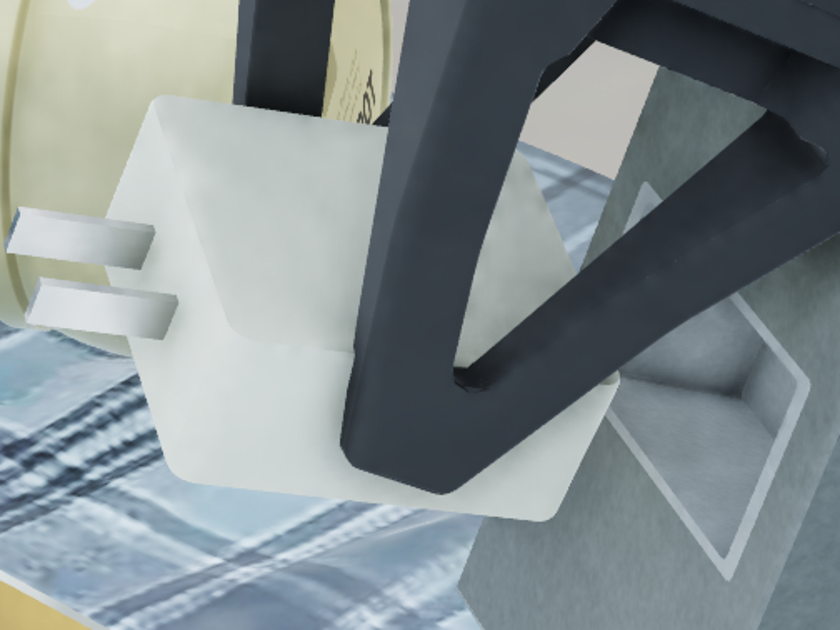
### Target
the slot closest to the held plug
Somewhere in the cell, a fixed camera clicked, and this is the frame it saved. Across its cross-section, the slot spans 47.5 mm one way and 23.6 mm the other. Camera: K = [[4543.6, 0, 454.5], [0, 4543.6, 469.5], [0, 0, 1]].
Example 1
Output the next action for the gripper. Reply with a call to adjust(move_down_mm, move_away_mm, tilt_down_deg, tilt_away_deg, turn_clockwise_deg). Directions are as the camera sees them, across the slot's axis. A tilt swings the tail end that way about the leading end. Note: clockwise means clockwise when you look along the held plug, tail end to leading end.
adjust(2.0, -12.9, -3, -1, -12)
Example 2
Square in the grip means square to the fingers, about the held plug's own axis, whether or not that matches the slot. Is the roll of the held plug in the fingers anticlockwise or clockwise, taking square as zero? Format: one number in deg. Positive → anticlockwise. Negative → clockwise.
-11.4
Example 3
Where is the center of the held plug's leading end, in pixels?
[542, 332]
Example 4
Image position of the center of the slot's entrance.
[685, 375]
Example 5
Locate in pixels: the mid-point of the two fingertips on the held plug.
[329, 374]
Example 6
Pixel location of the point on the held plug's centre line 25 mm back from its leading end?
[350, 307]
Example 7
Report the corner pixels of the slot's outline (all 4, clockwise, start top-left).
[648, 198], [799, 382], [724, 562], [581, 368]
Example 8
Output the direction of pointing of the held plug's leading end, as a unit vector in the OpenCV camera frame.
[0.90, 0.10, 0.42]
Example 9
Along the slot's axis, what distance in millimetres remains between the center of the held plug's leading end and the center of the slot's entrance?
13.0 mm
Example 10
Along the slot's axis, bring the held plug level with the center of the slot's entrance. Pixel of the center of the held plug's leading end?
[637, 349]
